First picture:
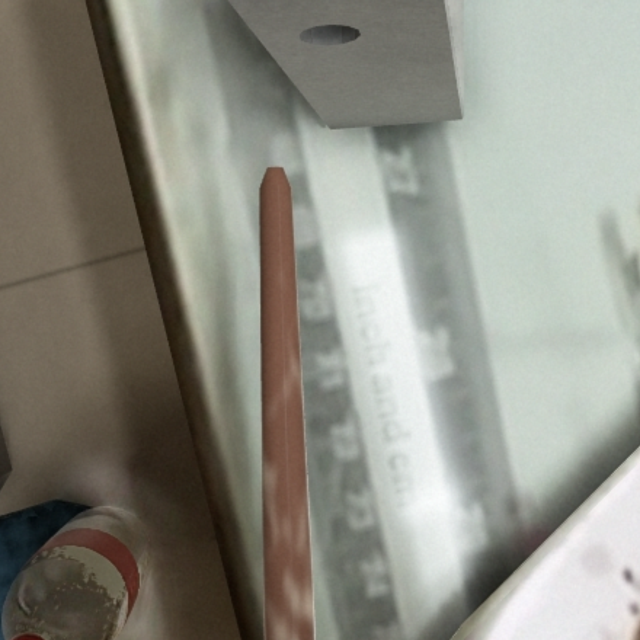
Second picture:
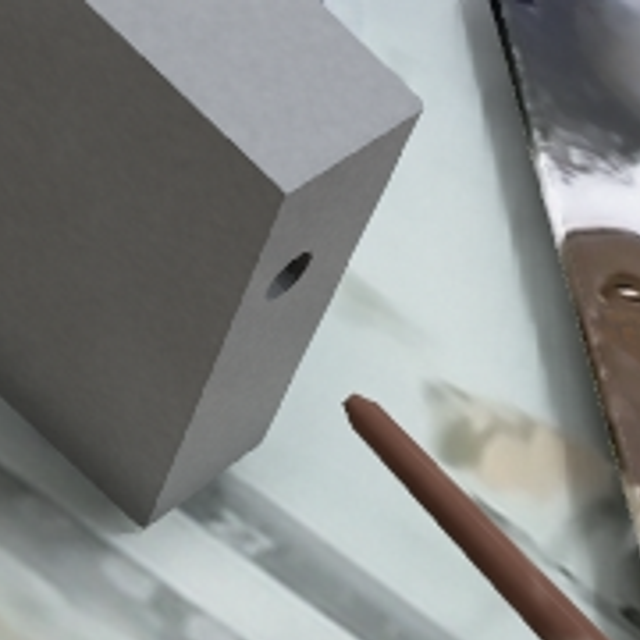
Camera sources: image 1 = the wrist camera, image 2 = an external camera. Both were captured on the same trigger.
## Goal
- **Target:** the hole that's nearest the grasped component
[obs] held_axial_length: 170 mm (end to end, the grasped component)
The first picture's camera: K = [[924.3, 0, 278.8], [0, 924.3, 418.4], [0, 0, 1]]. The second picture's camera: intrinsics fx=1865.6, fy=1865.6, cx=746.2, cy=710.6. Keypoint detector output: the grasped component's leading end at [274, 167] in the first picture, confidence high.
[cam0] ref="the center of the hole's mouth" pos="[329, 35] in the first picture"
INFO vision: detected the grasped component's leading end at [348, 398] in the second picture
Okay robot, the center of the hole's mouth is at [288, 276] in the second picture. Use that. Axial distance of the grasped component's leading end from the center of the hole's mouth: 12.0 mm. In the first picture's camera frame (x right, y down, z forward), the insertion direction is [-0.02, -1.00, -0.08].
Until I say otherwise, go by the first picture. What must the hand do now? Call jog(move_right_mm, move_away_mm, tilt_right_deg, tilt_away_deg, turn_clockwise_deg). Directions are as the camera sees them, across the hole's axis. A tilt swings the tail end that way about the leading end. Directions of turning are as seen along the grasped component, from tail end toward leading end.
jog(5.5, -0.7, 0, -5, 0)
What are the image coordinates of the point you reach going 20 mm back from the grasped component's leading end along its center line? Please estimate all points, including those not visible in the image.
[281, 372]
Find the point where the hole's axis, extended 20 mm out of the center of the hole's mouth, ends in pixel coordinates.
[333, 248]
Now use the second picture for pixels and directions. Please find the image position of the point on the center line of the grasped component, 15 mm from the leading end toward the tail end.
[466, 524]
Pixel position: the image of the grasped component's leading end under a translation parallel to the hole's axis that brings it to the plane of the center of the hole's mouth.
[247, 302]
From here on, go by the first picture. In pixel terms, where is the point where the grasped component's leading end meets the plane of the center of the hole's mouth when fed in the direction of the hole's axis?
[271, 39]
